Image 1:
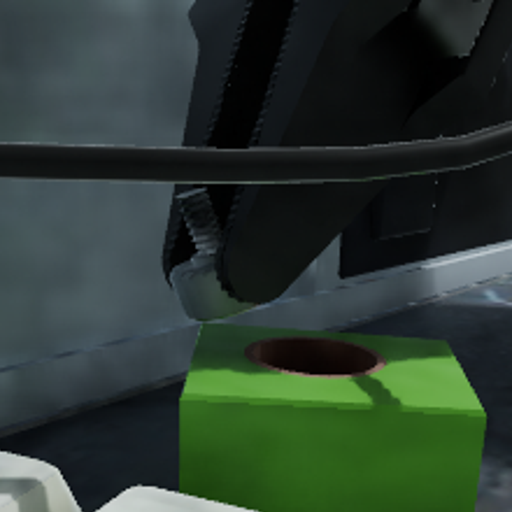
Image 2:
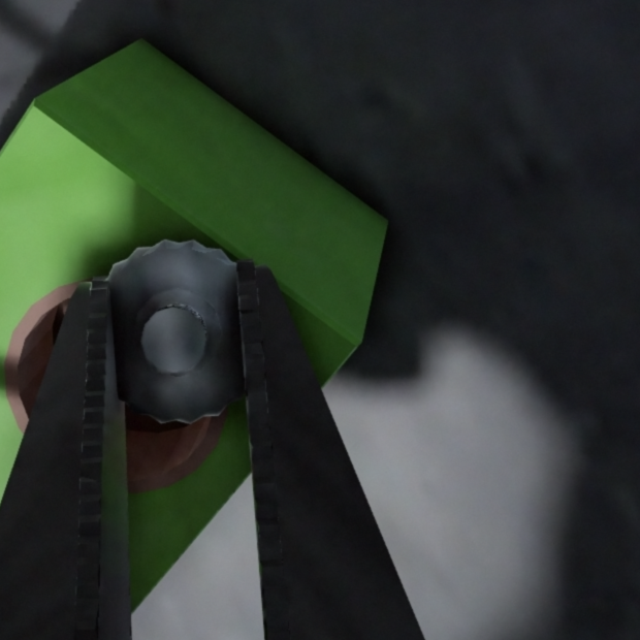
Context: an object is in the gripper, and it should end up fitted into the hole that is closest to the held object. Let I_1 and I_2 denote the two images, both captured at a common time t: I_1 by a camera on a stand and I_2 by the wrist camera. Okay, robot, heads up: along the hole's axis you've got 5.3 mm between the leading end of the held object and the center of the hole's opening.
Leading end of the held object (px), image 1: (234, 303)
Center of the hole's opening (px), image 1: (316, 356)
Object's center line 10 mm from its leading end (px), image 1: (200, 218)
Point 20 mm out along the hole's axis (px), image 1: (326, 182)
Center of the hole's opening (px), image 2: (114, 388)
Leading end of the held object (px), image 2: (179, 326)
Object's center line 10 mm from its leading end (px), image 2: (175, 336)
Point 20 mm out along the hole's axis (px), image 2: (13, 538)
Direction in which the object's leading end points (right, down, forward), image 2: [0.03, 0.07, 1.00]
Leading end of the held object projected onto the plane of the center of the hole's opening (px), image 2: (197, 297)
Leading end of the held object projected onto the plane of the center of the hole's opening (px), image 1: (233, 348)

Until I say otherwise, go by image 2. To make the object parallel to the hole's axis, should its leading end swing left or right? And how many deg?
Right, 11°

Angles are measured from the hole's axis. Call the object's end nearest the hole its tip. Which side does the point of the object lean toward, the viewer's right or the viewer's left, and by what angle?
The viewer's left, 11°

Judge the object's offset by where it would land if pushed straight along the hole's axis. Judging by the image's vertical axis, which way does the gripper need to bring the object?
Down

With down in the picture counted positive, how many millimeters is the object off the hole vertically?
-7.3 mm

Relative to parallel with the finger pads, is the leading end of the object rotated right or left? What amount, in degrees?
Left, 1°

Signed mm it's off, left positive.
-6.0 mm

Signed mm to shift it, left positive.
6.0 mm

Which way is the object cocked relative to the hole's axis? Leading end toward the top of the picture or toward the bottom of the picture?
Down

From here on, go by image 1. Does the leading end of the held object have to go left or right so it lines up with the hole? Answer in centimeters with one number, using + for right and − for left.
0.94

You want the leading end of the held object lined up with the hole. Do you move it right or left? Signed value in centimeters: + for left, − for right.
-0.94
